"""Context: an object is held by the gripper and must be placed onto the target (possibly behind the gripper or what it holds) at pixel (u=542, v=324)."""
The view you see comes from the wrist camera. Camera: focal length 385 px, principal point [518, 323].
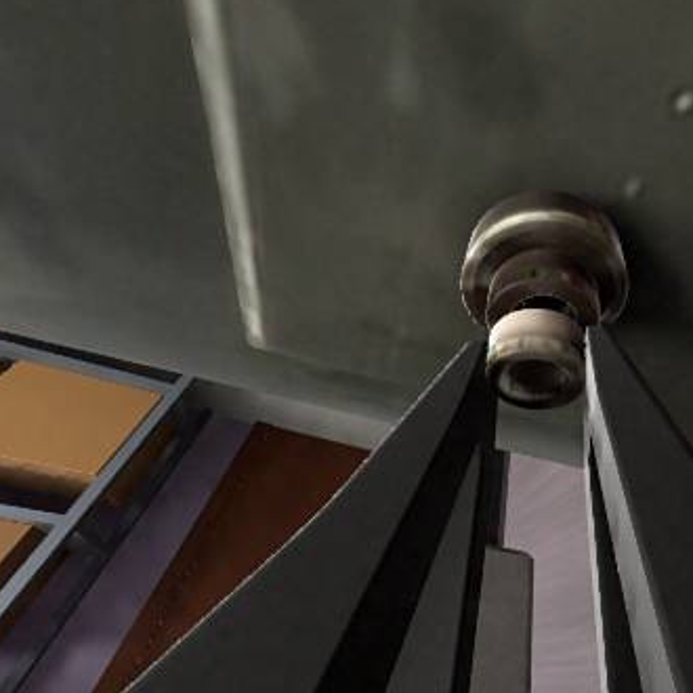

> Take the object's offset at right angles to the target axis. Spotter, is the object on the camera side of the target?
No

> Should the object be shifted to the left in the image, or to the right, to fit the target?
It should be shifted to the right.

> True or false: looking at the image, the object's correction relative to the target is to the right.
True
